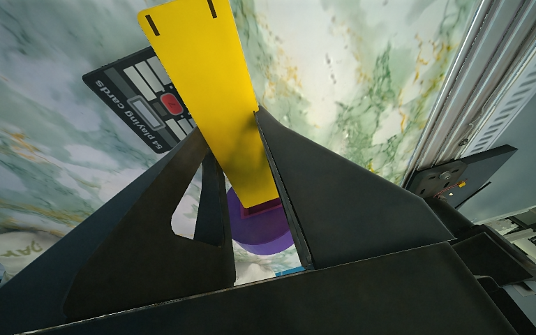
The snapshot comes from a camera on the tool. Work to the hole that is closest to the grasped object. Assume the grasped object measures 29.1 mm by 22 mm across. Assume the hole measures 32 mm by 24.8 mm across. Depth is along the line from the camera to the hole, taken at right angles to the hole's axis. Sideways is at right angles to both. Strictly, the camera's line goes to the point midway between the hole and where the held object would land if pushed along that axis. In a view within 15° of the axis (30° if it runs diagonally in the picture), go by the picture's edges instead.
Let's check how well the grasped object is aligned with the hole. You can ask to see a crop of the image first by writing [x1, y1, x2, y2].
[140, 20, 370, 250]
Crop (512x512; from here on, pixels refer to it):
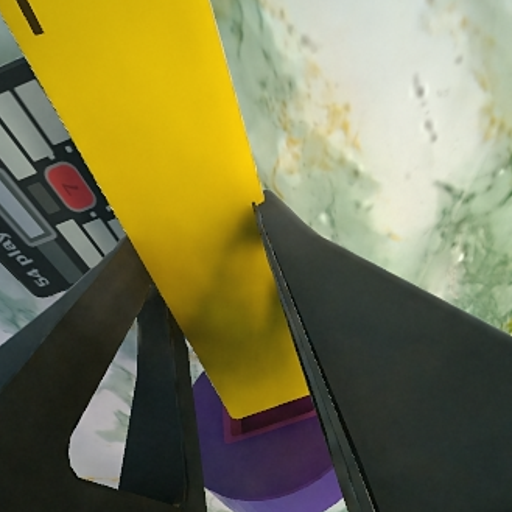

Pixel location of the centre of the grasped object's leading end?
[269, 383]

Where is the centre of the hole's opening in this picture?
[268, 396]

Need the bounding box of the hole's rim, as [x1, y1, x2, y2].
[227, 360, 315, 437]

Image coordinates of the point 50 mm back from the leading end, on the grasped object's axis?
[218, 259]

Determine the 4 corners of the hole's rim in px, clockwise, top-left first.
[227, 385], [301, 360], [315, 410], [231, 437]

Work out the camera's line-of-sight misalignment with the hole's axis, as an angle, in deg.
40°

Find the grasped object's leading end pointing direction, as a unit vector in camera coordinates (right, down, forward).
[0.23, 0.73, 0.64]

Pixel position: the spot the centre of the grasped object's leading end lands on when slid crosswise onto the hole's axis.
[256, 375]

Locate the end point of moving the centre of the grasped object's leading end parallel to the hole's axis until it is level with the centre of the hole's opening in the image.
[281, 404]

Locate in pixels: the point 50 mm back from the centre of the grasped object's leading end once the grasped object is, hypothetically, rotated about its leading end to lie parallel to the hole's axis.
[204, 266]

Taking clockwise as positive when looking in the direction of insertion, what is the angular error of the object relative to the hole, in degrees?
-4°

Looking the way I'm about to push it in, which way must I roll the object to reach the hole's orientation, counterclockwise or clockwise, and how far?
Clockwise, 4°.

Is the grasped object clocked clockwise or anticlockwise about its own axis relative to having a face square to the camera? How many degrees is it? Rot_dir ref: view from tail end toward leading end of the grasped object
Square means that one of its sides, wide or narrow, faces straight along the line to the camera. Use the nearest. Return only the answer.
Clockwise, 5°

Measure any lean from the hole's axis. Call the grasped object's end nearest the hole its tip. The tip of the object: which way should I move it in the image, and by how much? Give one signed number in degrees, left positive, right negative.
-5°

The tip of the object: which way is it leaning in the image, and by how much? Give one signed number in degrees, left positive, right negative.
5°

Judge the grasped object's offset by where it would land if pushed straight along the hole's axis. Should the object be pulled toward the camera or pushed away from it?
pushed

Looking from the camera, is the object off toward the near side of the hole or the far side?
Near side

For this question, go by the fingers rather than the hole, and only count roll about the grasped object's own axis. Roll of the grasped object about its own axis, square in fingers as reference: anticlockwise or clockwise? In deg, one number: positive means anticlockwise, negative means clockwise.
6
